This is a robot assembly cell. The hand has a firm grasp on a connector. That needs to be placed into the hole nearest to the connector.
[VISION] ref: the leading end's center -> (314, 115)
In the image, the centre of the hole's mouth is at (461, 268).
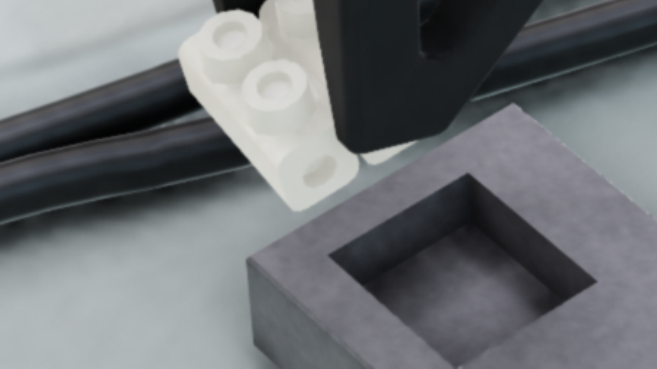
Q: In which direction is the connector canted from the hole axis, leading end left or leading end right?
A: right
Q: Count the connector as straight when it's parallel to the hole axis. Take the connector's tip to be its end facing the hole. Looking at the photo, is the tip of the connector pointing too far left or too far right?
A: It's pointing too far right.
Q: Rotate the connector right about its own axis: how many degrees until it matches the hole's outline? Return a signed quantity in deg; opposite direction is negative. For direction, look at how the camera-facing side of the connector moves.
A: 7
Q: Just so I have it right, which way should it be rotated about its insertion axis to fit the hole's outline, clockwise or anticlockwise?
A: Anticlockwise
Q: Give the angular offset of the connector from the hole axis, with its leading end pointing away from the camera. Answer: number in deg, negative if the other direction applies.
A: 6
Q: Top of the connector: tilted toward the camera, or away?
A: Toward
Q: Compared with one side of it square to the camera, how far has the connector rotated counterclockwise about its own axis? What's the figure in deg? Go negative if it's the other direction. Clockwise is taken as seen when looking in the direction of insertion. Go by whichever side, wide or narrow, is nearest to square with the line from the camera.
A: 19
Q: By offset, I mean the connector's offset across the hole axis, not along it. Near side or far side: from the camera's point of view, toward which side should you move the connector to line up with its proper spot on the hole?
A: Near side
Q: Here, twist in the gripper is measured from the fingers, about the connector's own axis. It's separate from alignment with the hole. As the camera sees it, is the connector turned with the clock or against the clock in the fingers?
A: with
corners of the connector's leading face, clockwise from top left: (194, 101), (334, 17), (436, 129), (293, 216)
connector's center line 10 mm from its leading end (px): (297, 61)
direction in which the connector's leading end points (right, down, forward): [0.19, 0.66, 0.72]
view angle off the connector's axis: 42 deg
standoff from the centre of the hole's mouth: 19 mm
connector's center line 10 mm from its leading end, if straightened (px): (310, 54)
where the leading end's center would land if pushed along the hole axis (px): (322, 225)
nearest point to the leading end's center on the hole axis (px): (456, 157)
